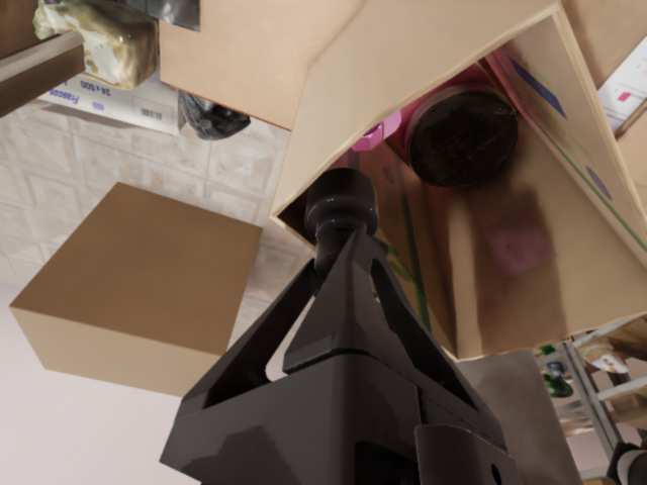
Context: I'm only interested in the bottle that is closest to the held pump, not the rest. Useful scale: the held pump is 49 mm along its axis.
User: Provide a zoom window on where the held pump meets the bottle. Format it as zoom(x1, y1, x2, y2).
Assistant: zoom(240, 30, 490, 280)
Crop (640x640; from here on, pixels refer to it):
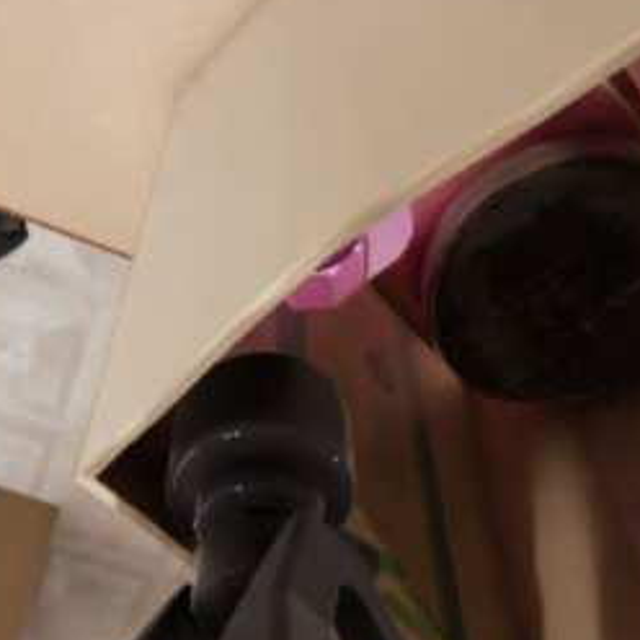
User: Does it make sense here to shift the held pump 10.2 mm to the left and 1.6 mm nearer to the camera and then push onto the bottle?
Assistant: No. That move goes the wrong way. Move the held pump 10.2 mm to the right and 1.6 mm nearer to the camera. Then guide it straight on.
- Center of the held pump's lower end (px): (262, 427)
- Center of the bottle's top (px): (313, 264)
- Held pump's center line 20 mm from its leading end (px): (259, 493)
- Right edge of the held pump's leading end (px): (349, 428)
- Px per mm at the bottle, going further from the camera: 3.7
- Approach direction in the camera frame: [0.08, -0.71, 0.70]
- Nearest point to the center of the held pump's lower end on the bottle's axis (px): (313, 422)
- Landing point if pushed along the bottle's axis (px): (273, 270)
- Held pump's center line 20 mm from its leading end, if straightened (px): (258, 493)
